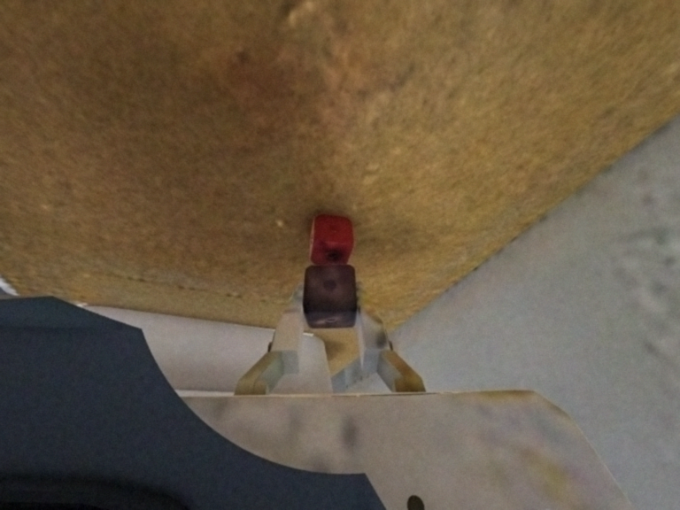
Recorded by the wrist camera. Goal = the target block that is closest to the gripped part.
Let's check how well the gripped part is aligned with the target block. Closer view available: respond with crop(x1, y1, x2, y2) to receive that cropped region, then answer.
crop(240, 210, 390, 360)
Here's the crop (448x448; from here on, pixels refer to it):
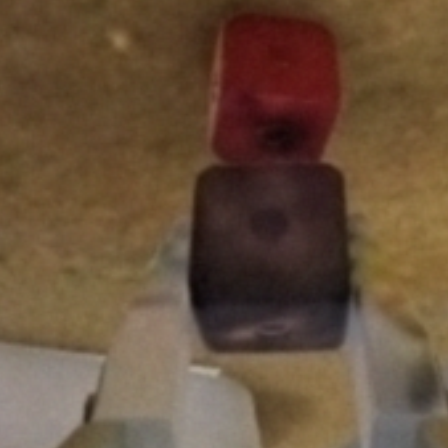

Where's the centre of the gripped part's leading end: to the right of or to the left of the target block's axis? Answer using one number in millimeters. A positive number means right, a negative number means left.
-0.8

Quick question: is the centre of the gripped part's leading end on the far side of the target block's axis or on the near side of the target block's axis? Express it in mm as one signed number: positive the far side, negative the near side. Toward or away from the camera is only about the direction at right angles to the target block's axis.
-1.9

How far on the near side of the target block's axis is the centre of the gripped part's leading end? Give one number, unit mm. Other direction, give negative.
1.9

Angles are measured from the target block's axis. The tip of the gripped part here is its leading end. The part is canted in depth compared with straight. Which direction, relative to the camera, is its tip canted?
Toward the camera

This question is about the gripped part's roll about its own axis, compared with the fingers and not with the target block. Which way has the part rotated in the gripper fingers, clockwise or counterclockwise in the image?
Counterclockwise

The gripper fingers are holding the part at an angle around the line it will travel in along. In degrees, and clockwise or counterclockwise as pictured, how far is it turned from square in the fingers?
3 degrees, counterclockwise

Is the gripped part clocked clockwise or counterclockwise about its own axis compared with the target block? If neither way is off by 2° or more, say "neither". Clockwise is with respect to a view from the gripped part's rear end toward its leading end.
Counterclockwise

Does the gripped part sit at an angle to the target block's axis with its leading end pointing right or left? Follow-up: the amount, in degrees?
Right, 1°

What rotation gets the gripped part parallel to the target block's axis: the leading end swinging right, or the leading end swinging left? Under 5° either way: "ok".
ok

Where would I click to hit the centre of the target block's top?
[273, 136]

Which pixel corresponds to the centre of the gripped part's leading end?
[272, 196]

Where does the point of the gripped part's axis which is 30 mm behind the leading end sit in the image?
[272, 306]

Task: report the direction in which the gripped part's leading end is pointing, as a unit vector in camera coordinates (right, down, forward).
[-0.02, -0.81, 0.58]

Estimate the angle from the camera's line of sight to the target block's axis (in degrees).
51°

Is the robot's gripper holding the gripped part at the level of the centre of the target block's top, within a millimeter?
No

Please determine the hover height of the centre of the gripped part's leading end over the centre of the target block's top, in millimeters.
21.4 mm

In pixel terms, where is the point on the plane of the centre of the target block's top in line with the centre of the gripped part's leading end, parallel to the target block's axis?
[270, 132]

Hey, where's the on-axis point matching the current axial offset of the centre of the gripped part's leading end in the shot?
[275, 200]
